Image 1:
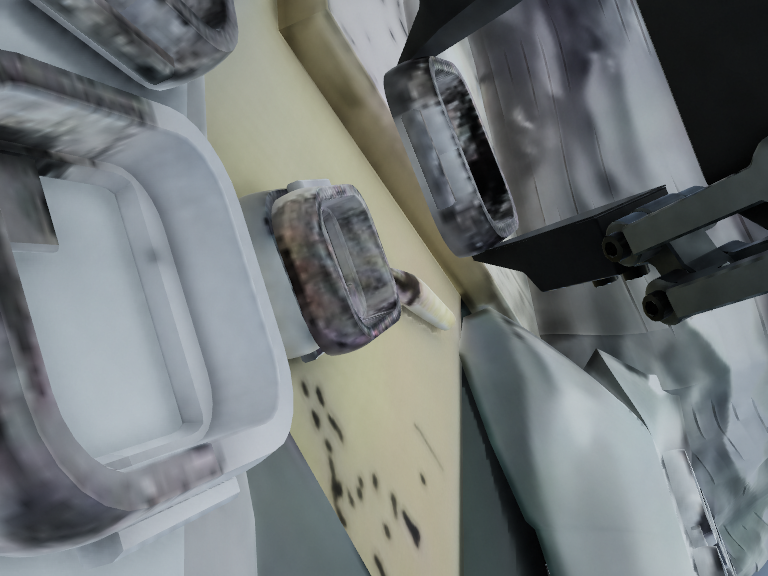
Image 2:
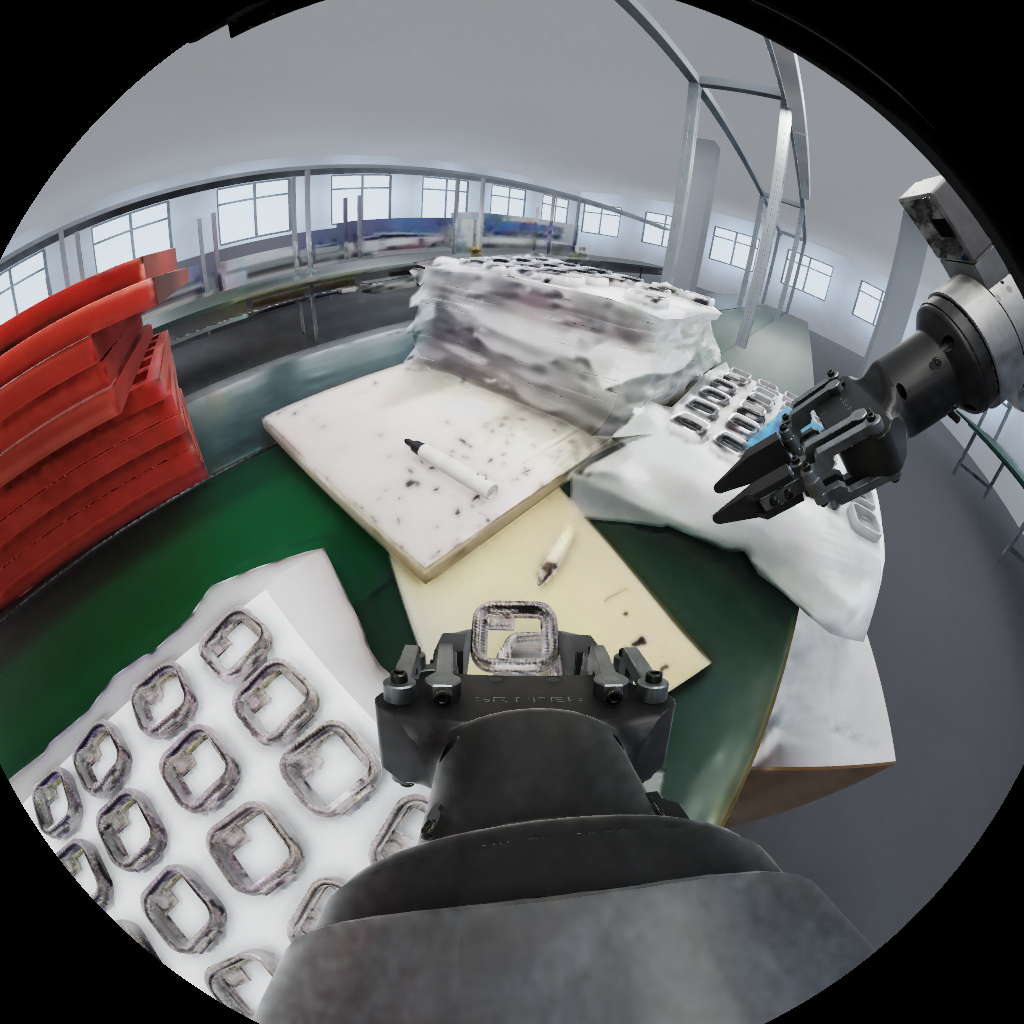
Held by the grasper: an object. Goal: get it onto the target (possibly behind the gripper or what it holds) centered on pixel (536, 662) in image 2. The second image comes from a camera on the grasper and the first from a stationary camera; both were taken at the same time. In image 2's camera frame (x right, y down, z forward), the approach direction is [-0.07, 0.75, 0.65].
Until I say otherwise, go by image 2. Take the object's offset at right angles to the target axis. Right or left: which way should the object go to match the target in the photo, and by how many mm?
Right, 15.9 mm
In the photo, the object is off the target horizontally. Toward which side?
The left side
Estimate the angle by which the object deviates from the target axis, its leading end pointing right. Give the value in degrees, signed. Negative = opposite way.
1
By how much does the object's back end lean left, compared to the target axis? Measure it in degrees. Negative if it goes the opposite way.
1
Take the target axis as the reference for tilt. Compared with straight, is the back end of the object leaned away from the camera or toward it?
Toward the camera
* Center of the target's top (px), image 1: (362, 257)
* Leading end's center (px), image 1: (435, 164)
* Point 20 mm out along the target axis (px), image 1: (432, 232)
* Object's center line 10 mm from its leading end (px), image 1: (470, 148)
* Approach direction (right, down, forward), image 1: [-0.91, 0.32, 0.28]
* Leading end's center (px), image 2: (514, 640)
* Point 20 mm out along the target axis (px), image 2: (540, 647)
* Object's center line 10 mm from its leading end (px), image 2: (515, 632)
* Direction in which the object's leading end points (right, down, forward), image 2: [-0.04, 0.71, 0.70]
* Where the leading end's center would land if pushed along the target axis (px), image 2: (511, 660)
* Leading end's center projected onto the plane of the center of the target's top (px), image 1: (342, 199)
